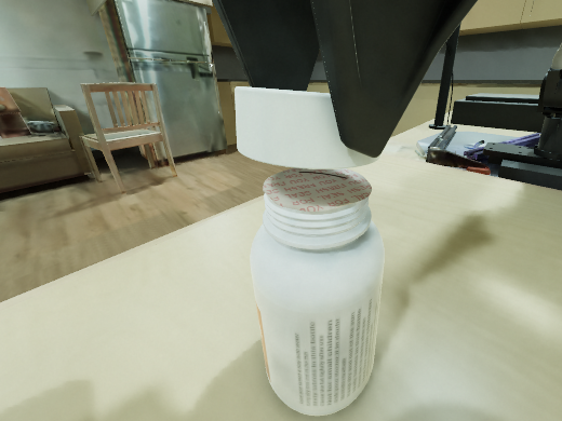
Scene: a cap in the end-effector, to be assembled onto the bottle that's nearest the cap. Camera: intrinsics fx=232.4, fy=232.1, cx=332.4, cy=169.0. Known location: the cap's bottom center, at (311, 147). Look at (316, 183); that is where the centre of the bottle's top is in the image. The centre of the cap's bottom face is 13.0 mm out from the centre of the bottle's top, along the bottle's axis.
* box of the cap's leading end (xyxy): [237, 135, 381, 169]
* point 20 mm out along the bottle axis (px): (315, 125)
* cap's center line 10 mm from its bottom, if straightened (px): (310, 116)
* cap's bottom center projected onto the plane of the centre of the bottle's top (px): (312, 184)

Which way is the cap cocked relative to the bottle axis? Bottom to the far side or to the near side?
near side

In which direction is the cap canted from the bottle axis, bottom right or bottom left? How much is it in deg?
4.2° left
